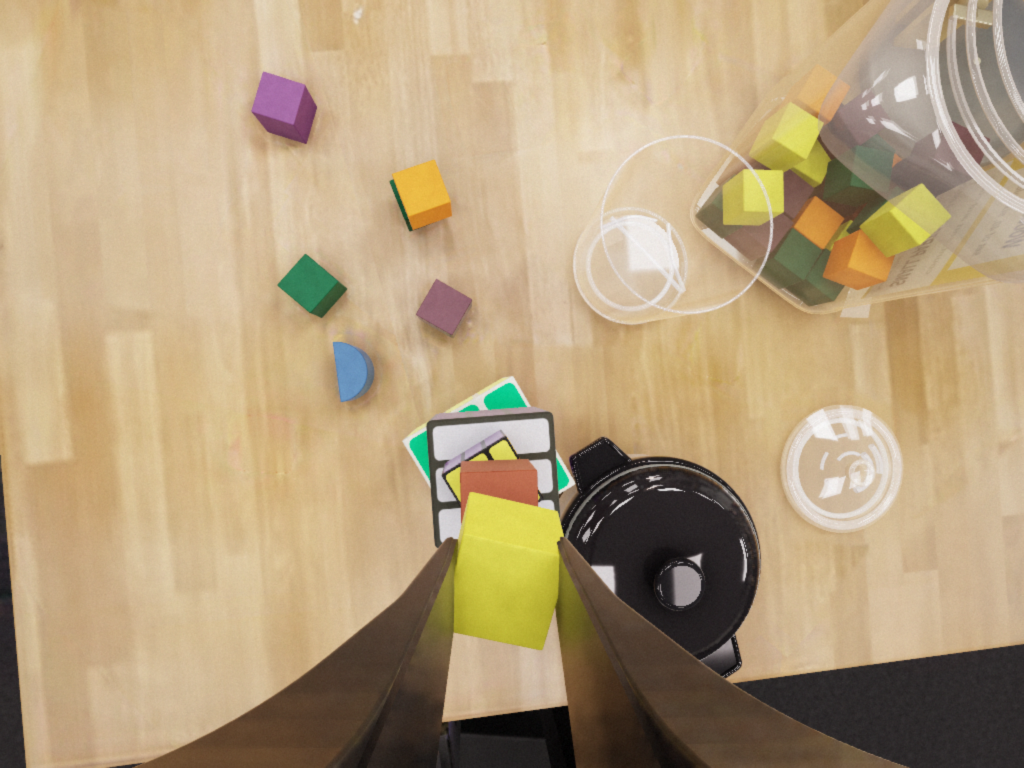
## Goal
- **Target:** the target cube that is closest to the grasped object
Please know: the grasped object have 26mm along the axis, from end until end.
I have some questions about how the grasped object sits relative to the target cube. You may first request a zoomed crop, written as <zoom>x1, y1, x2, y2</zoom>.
<zoom>420, 410, 630, 620</zoom>
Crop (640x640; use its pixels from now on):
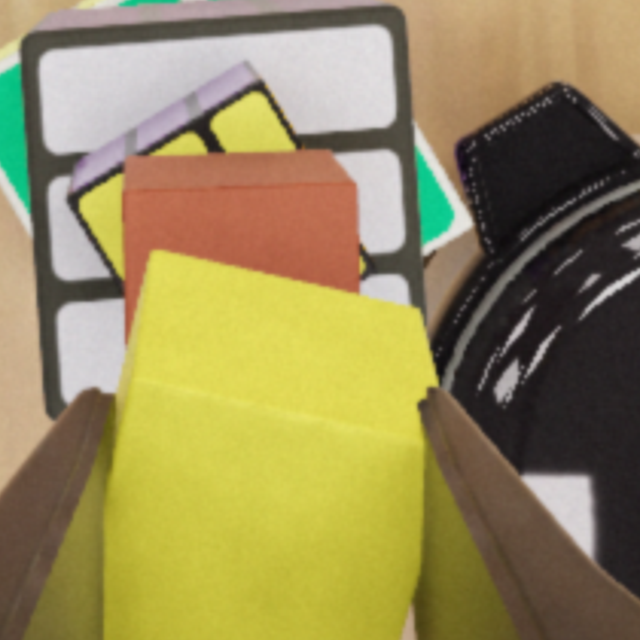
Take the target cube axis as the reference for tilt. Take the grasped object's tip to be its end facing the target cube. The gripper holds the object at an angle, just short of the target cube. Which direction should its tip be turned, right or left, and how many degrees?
Left, 4 degrees
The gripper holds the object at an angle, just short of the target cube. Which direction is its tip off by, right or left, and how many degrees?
Right, 4 degrees
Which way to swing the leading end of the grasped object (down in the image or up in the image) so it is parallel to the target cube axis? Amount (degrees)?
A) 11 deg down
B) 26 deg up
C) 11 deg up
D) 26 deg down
A
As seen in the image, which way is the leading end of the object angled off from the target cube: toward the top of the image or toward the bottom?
top
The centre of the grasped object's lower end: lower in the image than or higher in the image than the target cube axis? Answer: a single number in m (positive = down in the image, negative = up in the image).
0.003
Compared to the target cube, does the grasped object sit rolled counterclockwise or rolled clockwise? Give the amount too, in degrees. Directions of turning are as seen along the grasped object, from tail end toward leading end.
15 deg clockwise
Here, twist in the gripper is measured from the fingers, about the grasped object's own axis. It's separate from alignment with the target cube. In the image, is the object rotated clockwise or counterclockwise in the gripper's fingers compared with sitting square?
clockwise
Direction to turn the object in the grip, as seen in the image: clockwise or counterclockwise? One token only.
counterclockwise
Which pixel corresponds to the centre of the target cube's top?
(243,305)
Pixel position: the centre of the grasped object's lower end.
(254,401)
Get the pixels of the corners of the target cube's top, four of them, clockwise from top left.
(120,190), (359,180), (365,419), (126,432)
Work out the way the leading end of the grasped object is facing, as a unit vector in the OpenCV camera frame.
[-0.02, -0.19, 0.98]
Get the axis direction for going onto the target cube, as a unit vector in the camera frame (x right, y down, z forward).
[-0.09, 0.00, 1.00]
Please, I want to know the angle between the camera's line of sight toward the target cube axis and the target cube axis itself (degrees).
14
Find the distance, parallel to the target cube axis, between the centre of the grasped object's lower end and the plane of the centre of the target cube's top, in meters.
Can't tell exactly when looking along the axis: about 0.013 to 0.031 m. A look from the side would settle it.
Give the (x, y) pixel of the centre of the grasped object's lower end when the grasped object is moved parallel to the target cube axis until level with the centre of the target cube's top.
(240,337)
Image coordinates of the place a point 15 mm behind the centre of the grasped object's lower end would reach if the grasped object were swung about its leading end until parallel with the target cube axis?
(267,456)
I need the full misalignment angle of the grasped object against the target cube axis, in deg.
11
